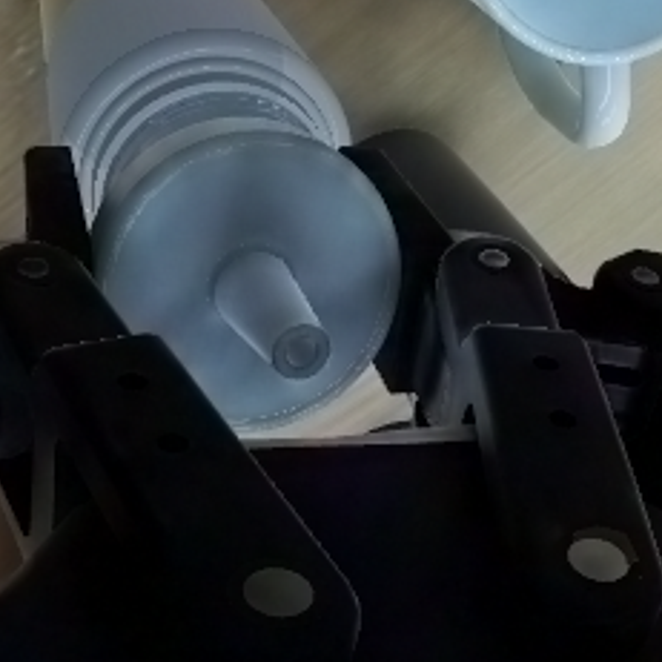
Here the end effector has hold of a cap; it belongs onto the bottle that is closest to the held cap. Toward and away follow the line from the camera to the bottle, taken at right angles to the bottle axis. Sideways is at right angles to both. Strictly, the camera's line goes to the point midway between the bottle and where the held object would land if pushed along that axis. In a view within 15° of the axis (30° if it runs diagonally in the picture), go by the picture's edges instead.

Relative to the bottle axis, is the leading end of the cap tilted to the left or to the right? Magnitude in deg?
left, 6 deg
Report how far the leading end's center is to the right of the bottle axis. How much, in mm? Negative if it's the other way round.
-1.0
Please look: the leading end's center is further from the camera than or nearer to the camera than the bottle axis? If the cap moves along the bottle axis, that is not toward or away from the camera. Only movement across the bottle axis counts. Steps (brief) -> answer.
Leading end at (234, 266), bottle at (222, 214)
Gap along the axis ≈ 19.9 mm
Pushed straight on, it lands at (210, 202)
Its miss has a component of 15.0 px nearer to the camera
Scale that way ≈ 6.0 px/mm
Offset = 15.0 / 6.0 = 2.5 mm
Final answer: nearer
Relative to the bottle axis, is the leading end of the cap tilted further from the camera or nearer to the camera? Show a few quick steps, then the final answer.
Leading end at (234, 266)
30 mm back along its center line: (293, 340)
If it were straight, that would be at (282, 395)
The difference has a component of 43.2 px nearer to the camera
At about 7.42 px/mm, that's 43.2 / 7.42 = 5.8 mm
Its rear end leans asin(5.8 / 30) = 11° that way, so its leading end points further from the camera
Final answer: further
